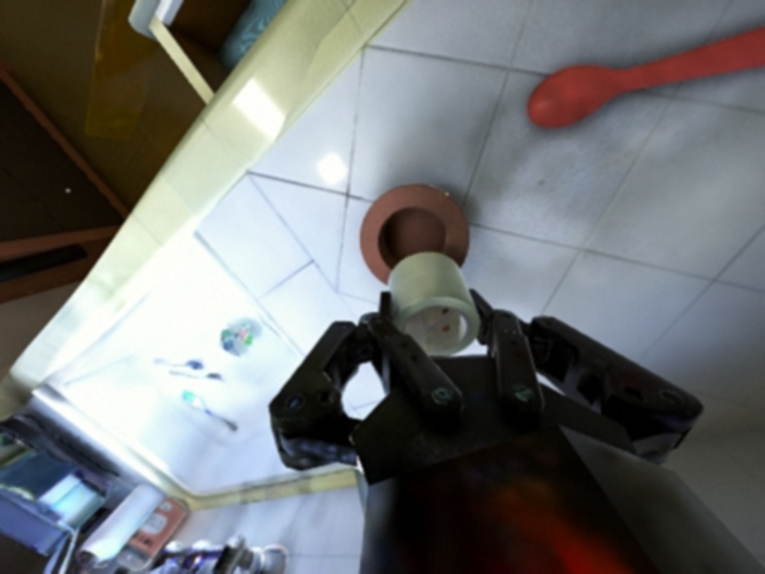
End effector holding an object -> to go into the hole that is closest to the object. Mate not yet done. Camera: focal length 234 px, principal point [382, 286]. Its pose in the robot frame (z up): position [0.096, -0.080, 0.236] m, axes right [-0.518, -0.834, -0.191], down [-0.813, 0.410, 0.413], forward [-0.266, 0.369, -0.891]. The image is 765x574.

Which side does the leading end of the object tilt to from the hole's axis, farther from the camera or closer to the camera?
closer
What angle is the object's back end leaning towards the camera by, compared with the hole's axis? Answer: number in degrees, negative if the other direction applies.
-12
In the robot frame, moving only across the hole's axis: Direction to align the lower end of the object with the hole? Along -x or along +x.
+x
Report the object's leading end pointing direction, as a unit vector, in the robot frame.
[0.29, 0.03, -0.96]
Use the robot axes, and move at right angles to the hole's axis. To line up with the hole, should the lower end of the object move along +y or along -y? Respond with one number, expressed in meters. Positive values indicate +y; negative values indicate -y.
-0.0027
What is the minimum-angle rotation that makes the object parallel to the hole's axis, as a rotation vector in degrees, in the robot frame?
[-2, 17, 0]
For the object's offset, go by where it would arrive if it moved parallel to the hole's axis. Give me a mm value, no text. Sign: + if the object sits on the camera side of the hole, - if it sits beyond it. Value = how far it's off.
-24.1
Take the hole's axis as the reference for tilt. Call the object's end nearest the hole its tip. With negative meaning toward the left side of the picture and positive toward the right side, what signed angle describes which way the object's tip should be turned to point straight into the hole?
+12°
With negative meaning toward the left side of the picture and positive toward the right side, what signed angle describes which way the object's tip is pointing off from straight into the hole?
-12°
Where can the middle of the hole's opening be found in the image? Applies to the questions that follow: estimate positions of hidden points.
[412, 243]
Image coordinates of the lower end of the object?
[424, 284]
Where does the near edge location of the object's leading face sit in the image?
[432, 251]
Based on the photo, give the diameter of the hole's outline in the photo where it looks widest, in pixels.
71 px
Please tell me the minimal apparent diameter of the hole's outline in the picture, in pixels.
69 px
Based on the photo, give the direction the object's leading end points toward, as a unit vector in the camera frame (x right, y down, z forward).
[0.01, -0.62, 0.79]
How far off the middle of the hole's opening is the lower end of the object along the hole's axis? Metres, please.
Unclear when looking along the axis: about 0.0090 to 0.0290 m. A side view would settle it.
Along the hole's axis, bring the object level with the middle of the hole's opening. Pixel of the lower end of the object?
[425, 274]
